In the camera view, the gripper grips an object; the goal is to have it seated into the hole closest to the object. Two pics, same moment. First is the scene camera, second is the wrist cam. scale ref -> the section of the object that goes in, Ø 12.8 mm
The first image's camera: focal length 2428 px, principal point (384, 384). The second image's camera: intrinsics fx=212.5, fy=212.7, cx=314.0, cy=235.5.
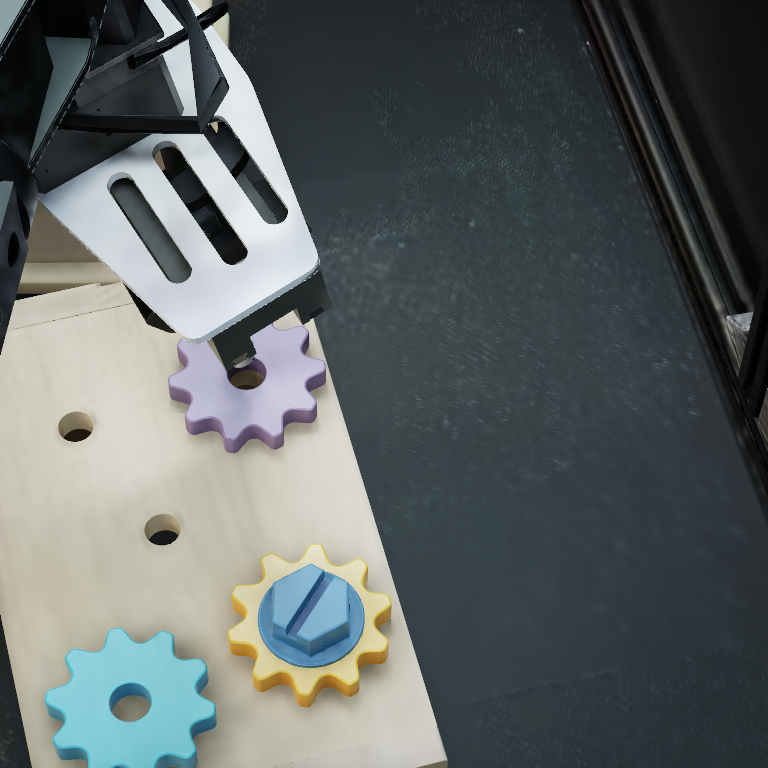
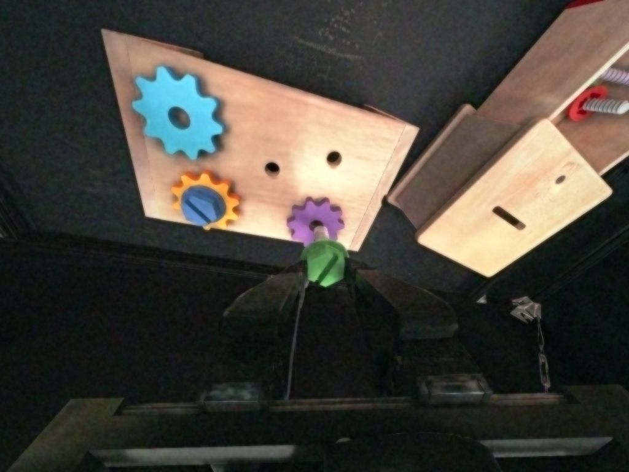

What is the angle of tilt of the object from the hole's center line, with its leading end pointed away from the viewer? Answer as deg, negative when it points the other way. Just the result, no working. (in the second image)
9

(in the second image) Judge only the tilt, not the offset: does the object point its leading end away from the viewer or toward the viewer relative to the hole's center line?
Away
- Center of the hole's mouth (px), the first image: (246, 372)
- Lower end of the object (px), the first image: (239, 352)
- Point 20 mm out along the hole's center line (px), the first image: (244, 340)
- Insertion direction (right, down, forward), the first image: [0.00, 0.53, 0.85]
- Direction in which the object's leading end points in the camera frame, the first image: [0.12, 0.44, 0.89]
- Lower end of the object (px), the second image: (321, 230)
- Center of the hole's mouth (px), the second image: (316, 226)
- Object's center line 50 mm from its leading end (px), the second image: (325, 262)
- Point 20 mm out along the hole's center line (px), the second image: (317, 239)
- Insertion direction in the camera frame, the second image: [-0.06, -0.60, 0.80]
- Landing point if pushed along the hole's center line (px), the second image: (320, 226)
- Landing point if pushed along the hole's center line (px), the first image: (240, 364)
